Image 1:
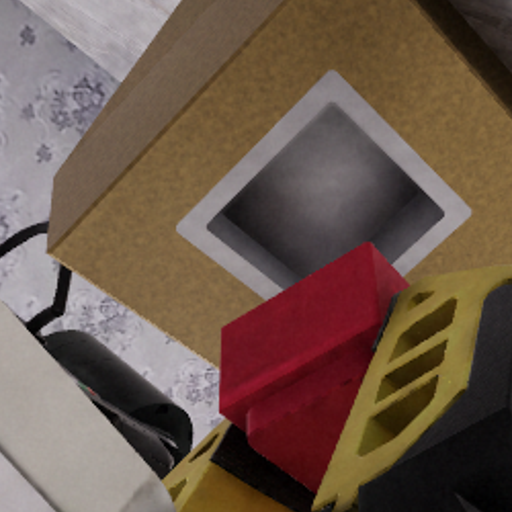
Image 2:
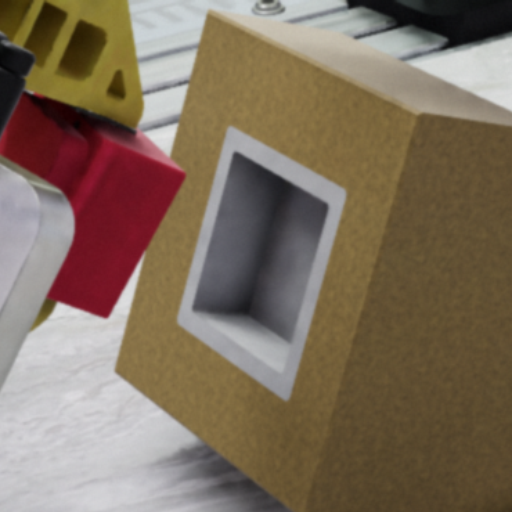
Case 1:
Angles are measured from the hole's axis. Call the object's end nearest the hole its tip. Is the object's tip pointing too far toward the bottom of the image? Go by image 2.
Yes
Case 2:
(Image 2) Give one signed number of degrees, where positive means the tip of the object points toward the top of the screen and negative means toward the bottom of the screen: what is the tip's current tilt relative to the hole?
-13
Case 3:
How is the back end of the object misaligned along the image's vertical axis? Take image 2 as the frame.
Tilted up
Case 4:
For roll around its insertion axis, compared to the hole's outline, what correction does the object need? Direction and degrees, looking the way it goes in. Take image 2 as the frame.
Counterclockwise 6°
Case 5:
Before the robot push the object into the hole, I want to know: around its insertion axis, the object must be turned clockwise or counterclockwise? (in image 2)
Counterclockwise
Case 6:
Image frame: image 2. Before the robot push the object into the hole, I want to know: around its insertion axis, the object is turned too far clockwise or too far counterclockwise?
Too far clockwise
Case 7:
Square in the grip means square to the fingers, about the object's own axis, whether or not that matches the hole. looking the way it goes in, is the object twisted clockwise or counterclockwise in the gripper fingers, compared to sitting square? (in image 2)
clockwise
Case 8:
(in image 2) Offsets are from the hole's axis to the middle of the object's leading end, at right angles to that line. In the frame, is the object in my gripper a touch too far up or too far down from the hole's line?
up
